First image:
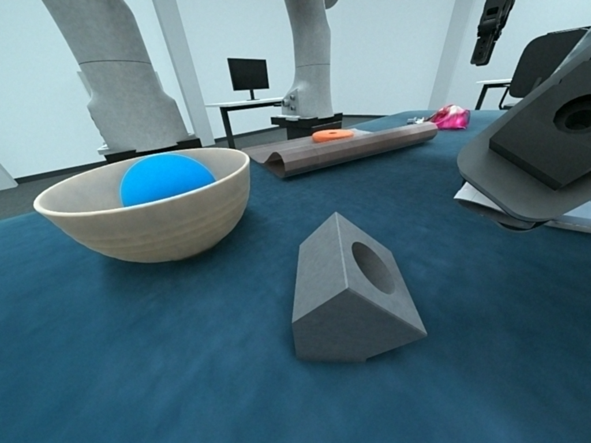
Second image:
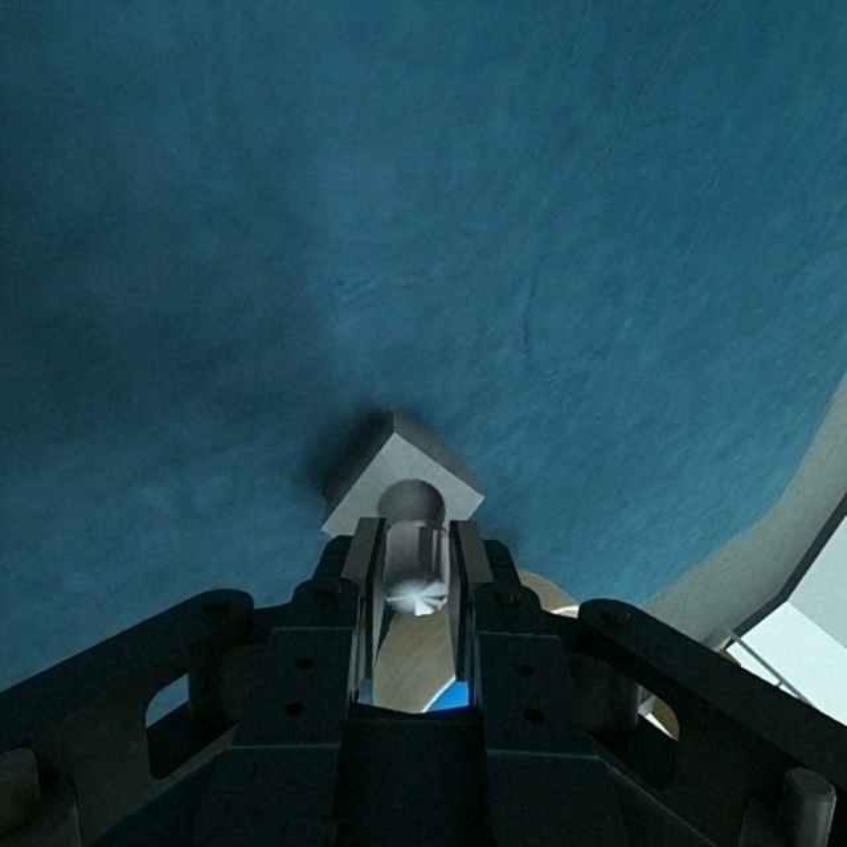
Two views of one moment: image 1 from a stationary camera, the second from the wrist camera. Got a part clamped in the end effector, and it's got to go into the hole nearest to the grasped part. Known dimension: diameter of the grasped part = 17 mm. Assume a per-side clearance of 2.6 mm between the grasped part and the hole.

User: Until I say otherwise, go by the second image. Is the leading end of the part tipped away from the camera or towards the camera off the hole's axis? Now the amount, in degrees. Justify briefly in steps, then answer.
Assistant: If it were straight, the part would be seen about 23° from end-on
It's seen about 45° from end-on
Its back end leans 45 - 23 = 22° away from the camera, so its leading end points towards the camera
Answer: towards, 22°

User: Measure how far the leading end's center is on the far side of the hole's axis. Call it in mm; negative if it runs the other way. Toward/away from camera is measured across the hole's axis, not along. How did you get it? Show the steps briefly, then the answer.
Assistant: The second image: leading end at (417, 541), hole at (411, 511)
The first image: leading end at (487, 212), hole at (373, 266)
Let g be the gap along the axis, d the offset away from the second image's camera, and s the offset to the right in the second image
s ≈ 1.0 mm
In the second image it looks 7.9 mm out along the axis: 0.34 g + 0.94 d - 0.01 s = 7.9
In the first image it looks 32.9 mm out along the axis: 0.93 g + 0.01 d - 0.38 s = 32.9
Solving: g = 35.8 mm, d = -4.5 mm
Answer: -4.5
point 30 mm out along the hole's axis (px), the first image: (452, 214)
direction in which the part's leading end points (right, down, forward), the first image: [-0.44, 0.87, 0.23]
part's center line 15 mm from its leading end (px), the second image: (416, 586)
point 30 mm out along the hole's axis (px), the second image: (415, 549)
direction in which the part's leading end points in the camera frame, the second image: [0.02, -0.55, 0.83]
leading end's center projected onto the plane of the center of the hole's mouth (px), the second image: (412, 497)
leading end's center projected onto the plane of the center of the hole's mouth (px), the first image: (380, 277)

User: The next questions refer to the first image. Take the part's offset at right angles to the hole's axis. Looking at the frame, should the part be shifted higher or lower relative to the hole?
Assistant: Higher

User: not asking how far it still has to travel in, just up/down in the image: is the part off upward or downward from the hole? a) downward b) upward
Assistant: a

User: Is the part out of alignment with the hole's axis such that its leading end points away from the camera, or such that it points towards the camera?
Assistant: towards

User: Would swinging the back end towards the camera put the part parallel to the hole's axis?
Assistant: yes
